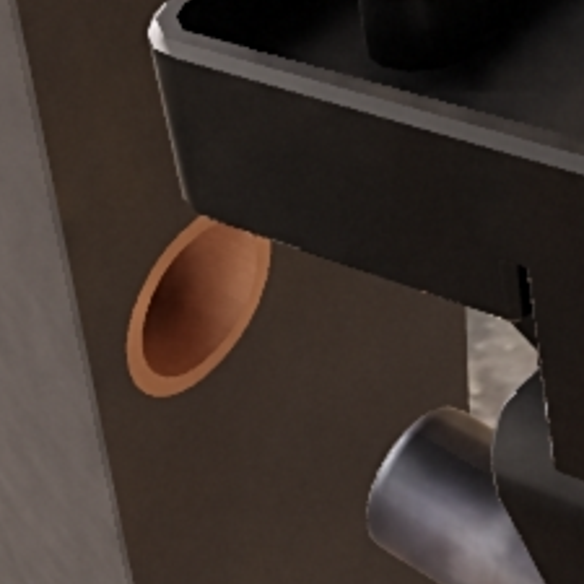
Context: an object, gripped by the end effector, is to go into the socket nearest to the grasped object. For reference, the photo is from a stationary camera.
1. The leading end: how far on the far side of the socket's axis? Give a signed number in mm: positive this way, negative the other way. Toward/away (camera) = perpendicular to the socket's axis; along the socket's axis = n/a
5
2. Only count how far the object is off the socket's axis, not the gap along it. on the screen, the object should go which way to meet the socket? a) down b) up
b
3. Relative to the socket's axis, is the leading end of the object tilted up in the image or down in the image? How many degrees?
0.3° up
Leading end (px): (410, 472)
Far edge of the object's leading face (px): (437, 487)
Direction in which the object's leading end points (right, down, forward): [-0.75, -0.42, 0.52]
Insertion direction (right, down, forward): [-0.74, -0.40, 0.54]
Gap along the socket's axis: 24 mm
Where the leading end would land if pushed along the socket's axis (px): (200, 352)
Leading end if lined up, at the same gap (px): (414, 419)
